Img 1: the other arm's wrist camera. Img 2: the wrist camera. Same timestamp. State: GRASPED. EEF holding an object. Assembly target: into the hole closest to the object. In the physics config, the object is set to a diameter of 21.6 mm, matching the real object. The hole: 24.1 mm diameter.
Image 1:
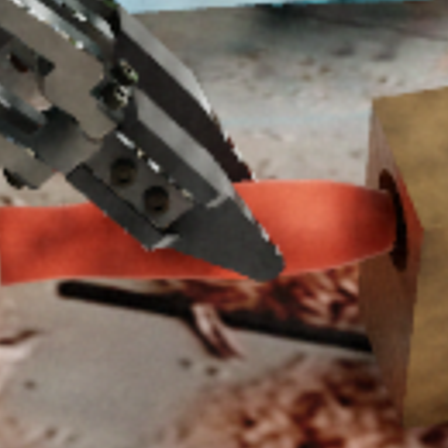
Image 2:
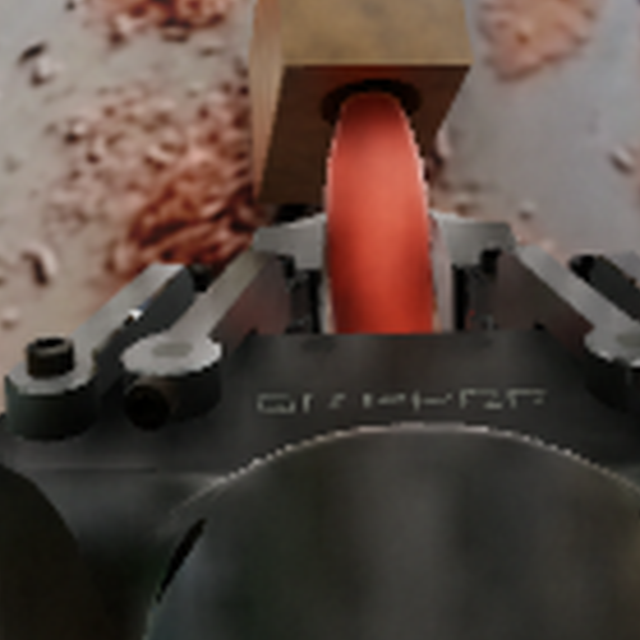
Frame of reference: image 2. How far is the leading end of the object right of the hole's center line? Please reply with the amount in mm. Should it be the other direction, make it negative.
0.1
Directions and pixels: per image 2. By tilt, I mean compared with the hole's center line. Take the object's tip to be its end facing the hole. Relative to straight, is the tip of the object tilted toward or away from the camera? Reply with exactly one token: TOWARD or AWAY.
AWAY
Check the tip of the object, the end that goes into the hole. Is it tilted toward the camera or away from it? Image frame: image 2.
Away from it
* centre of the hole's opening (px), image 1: (392, 220)
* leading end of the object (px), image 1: (388, 220)
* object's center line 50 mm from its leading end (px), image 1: (170, 234)
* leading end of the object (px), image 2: (371, 108)
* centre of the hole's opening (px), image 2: (370, 104)
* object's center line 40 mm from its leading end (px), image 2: (379, 273)
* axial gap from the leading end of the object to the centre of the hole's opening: 1.2 mm
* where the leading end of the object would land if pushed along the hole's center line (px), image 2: (370, 104)
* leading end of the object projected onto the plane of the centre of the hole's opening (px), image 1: (392, 219)
